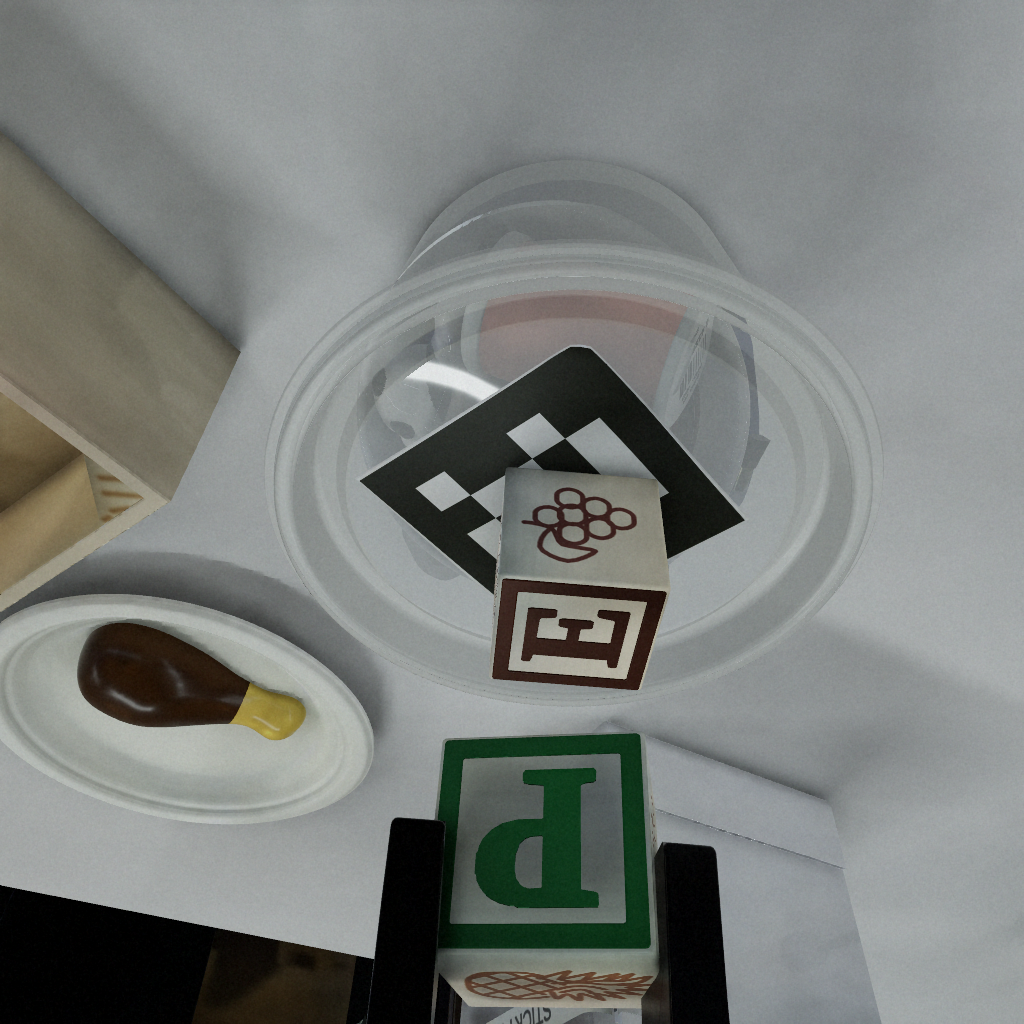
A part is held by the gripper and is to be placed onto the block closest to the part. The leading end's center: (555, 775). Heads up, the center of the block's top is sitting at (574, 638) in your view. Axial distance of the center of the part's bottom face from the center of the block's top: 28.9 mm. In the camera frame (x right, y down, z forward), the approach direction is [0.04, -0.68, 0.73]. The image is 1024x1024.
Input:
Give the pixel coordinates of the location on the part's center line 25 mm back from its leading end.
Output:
(552, 948)
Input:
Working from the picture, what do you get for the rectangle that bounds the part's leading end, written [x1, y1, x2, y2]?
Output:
[441, 728, 655, 814]
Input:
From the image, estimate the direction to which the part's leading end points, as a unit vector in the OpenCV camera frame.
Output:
[0.05, -0.76, 0.64]
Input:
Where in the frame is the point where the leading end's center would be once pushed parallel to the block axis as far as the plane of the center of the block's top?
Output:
(555, 631)
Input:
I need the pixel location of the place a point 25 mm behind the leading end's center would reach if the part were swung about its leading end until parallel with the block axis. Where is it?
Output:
(554, 940)
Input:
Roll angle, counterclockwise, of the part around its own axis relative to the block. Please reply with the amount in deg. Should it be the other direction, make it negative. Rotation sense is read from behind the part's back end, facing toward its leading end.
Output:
+14
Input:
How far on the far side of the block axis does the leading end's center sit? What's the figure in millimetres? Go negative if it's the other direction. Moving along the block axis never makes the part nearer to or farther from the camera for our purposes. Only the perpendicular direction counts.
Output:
-2.0
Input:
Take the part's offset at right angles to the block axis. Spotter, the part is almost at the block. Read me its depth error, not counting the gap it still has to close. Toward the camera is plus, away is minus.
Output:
+2.0 mm
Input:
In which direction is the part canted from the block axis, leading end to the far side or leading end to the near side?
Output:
Near side
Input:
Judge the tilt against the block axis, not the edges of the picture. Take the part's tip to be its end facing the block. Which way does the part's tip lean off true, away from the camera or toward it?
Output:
Toward
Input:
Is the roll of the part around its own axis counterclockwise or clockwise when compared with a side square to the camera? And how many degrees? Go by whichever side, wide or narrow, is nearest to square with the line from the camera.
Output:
Counterclockwise, 8 degrees
